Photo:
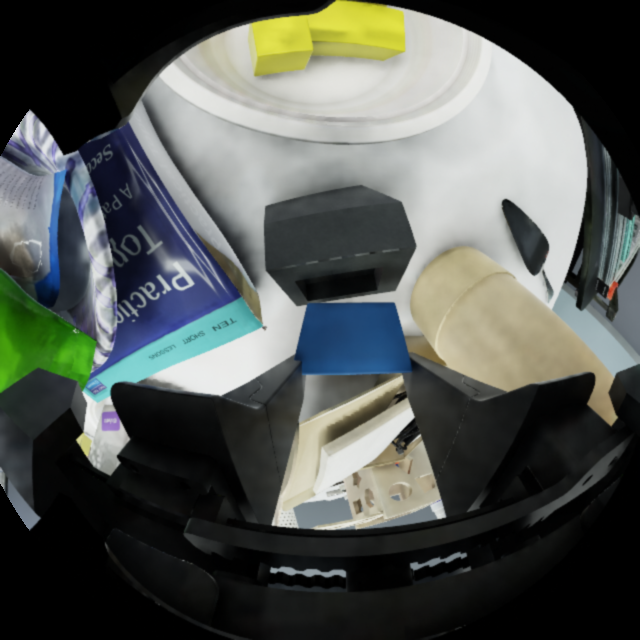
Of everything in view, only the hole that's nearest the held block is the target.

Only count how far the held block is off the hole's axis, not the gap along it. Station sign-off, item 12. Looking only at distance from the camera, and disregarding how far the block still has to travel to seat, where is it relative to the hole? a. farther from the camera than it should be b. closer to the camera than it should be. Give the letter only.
b
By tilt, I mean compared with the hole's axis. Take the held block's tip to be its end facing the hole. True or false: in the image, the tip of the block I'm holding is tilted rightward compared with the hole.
True
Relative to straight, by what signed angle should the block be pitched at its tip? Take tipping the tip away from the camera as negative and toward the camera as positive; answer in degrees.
-4°
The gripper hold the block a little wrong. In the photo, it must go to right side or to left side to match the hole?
Left side
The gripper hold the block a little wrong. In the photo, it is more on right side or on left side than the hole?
Right side
